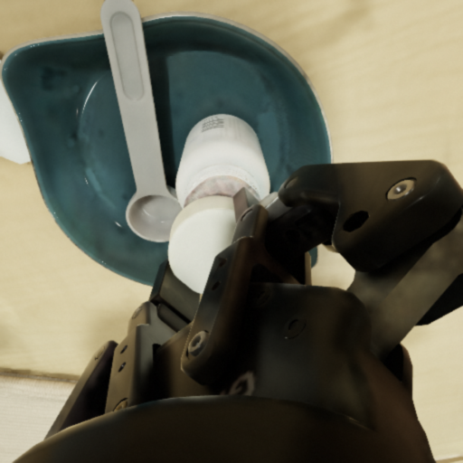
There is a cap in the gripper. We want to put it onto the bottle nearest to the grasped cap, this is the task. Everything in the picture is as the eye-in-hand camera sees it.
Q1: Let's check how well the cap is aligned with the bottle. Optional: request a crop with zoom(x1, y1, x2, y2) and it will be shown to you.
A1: zoom(110, 120, 290, 300)
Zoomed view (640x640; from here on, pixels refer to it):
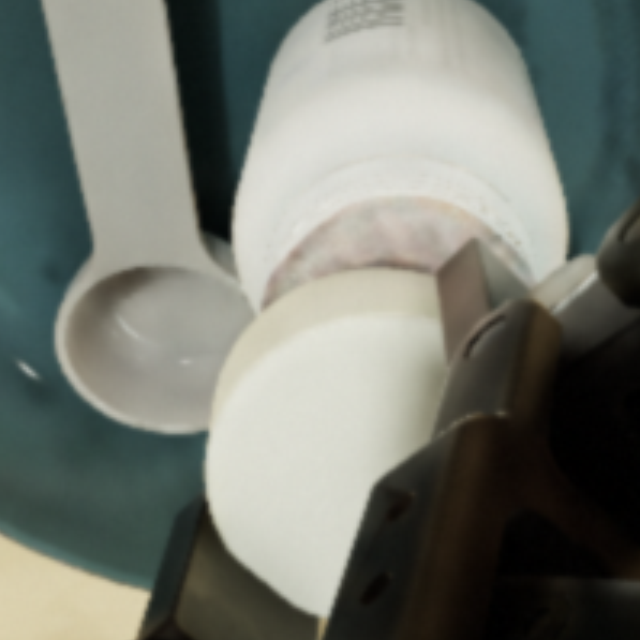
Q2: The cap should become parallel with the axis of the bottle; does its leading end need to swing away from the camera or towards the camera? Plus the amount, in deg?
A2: Towards, 7 degrees
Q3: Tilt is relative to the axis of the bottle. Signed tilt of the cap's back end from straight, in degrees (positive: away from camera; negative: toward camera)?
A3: -7°
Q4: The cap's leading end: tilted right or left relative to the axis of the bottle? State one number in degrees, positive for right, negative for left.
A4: -3
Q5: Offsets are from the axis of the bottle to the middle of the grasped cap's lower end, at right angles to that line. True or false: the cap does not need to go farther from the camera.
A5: True
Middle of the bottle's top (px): [401, 328]
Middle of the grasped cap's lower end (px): [377, 421]
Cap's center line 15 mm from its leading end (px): [382, 473]
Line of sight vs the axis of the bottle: 28 degrees
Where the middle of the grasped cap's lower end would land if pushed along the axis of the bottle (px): [377, 406]
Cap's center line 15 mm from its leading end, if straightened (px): [376, 485]
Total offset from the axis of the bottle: 13 mm
